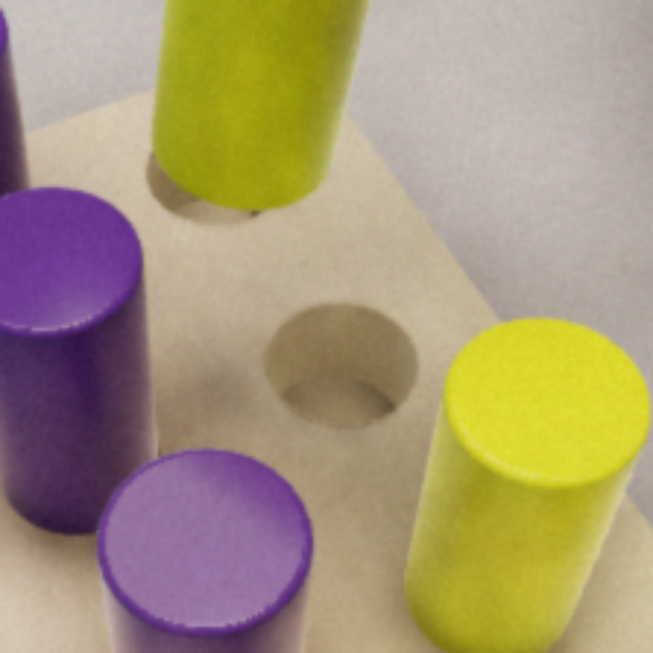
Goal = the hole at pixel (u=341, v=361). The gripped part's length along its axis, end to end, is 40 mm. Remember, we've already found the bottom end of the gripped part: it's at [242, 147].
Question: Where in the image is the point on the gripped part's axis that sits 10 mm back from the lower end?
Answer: [259, 44]

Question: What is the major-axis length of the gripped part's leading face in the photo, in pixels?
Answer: 184 px

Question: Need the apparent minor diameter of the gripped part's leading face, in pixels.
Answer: 127 px

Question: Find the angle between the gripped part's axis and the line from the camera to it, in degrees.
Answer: 48 degrees

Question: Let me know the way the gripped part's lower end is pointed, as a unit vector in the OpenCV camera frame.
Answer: [-0.11, 0.55, 0.83]

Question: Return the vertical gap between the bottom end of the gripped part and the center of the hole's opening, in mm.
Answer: 27 mm

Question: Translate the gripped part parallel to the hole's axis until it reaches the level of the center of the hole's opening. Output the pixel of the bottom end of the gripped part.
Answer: [240, 356]

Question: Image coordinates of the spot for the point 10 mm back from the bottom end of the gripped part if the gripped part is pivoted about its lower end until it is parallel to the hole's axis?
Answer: [243, 49]

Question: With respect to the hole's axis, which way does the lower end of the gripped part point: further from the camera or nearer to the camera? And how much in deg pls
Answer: Nearer, 4 degrees

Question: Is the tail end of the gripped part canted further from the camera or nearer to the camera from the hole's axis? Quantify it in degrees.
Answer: Further, 4 degrees

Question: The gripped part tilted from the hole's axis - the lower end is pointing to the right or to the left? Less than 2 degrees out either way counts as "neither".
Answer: Left
